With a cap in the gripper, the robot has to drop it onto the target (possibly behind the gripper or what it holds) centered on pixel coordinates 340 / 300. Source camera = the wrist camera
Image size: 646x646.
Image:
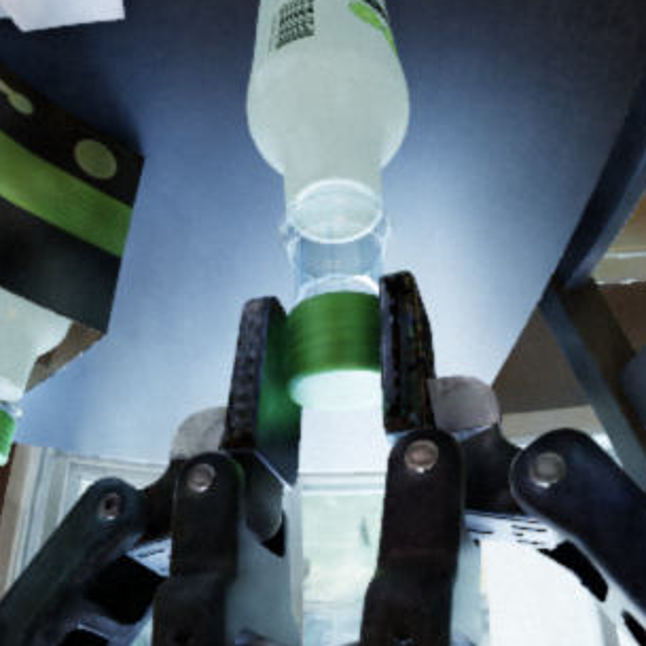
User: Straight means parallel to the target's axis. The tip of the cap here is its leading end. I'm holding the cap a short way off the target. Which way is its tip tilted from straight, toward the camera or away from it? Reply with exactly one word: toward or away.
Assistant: toward
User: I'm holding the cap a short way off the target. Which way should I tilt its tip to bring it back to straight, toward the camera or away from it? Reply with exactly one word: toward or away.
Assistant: away
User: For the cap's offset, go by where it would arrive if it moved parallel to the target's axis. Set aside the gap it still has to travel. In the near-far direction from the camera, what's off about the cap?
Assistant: It's too far from the camera.
